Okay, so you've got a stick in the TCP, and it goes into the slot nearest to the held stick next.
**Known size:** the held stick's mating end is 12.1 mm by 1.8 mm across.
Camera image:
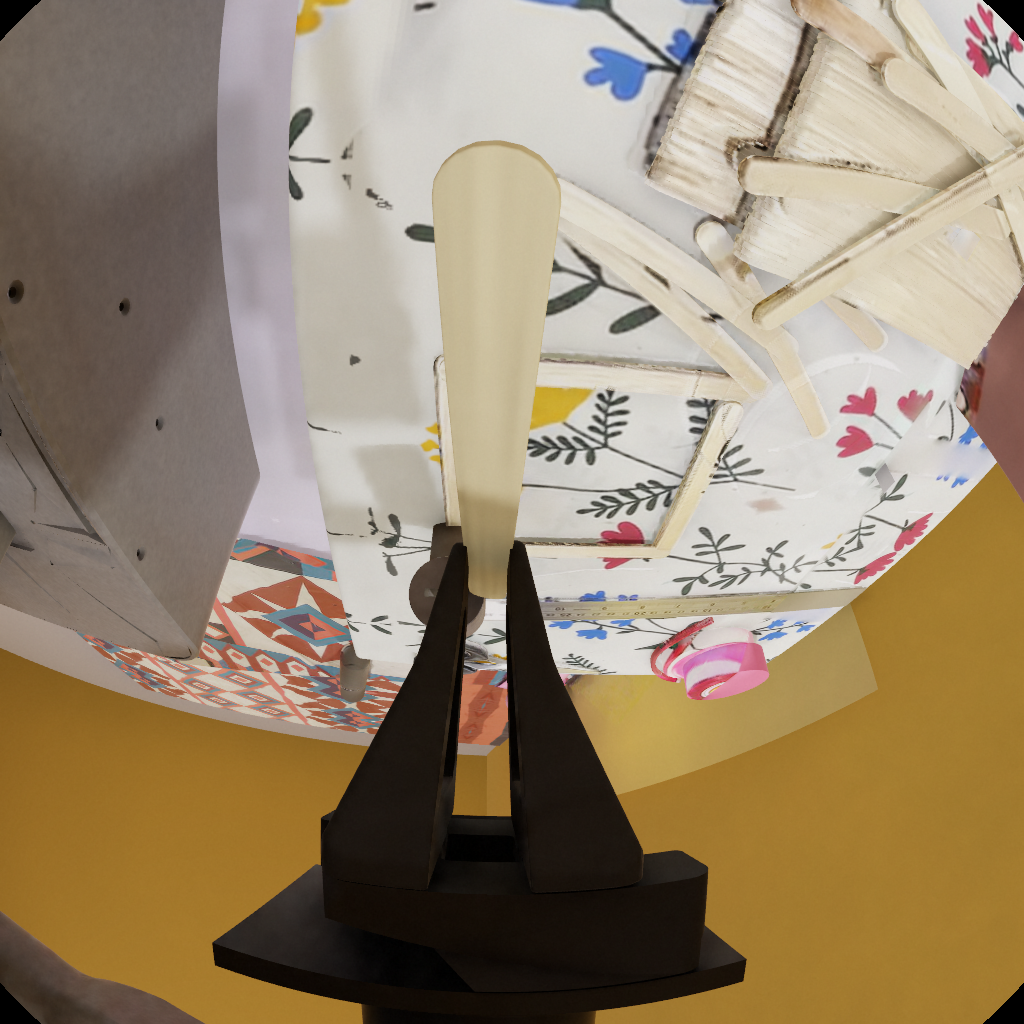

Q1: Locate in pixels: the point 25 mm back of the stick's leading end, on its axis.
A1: (487, 572)

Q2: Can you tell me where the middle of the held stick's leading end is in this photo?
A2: (487, 595)

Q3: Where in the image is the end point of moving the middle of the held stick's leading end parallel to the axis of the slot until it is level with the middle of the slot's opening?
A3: (487, 600)

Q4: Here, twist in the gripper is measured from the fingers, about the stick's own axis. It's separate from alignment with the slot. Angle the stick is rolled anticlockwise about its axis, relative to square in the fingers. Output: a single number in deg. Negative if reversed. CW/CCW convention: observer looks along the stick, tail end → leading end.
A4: -8

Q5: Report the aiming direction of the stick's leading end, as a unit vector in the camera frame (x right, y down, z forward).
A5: [-0.05, 0.43, 0.90]

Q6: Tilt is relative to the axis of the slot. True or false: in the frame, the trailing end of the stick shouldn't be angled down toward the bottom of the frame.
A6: False

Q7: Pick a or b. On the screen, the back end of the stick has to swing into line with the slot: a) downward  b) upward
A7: a

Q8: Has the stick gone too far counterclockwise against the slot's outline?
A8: No

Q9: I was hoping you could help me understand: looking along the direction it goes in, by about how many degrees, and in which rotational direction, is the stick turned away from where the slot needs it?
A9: 8° clockwise

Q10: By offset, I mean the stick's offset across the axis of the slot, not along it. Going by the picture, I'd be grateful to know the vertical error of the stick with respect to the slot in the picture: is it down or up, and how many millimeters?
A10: Down, 2.4 mm

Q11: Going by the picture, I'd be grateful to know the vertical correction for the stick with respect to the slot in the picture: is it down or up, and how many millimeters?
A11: Up, 2.4 mm

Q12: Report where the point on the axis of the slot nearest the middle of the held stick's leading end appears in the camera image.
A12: (443, 588)

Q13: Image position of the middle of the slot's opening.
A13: (446, 593)

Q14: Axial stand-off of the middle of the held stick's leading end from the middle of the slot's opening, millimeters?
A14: Unclear from nearly end-on: roughly 5 to 23 mm. A look from the side would help.
